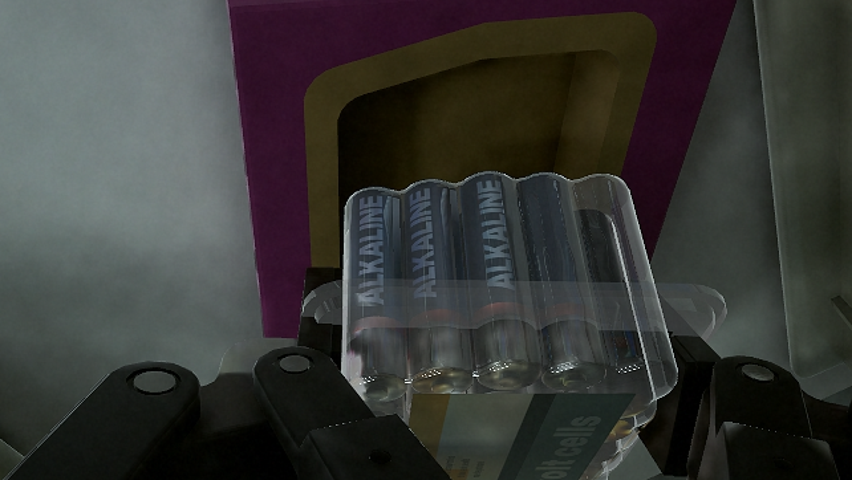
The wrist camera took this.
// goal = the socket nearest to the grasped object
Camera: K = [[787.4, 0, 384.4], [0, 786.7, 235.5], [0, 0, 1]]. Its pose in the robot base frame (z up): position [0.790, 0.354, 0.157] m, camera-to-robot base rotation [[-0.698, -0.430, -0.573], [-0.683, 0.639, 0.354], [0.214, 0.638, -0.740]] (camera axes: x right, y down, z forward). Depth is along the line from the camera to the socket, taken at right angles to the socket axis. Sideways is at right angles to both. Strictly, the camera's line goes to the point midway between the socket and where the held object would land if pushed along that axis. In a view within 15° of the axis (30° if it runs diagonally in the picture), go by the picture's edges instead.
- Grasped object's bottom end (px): (469, 267)
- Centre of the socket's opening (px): (469, 200)
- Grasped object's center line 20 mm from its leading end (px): (477, 347)
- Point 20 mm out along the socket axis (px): (497, 258)
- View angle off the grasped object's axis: 55°
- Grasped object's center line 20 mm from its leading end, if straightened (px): (498, 334)
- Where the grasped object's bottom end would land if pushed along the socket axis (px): (453, 230)
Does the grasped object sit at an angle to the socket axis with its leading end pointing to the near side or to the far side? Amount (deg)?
Near side, 6°
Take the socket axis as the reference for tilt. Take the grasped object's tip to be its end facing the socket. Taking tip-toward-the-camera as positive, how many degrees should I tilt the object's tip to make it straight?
-6 degrees
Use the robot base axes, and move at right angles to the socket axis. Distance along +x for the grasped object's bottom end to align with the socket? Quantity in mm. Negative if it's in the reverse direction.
+3.5
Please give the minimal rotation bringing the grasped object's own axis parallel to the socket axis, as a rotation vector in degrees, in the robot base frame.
[16, 0, 0]
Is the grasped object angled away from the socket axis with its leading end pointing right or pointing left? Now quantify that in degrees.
Right, 15°
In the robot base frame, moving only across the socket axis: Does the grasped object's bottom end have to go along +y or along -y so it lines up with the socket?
-y
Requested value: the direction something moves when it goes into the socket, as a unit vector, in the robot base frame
[0.00, 0.00, -1.00]
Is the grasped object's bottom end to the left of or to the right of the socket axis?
Left
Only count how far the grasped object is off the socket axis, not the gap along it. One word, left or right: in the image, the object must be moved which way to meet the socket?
right
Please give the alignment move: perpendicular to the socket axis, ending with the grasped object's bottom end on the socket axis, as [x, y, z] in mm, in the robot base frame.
[3.5, -8.3, 0.0]
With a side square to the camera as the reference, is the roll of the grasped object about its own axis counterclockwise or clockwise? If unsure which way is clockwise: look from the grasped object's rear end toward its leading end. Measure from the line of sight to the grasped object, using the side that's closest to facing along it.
Clockwise
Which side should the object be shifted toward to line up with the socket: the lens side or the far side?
the lens side
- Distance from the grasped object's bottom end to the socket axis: 9.0 mm
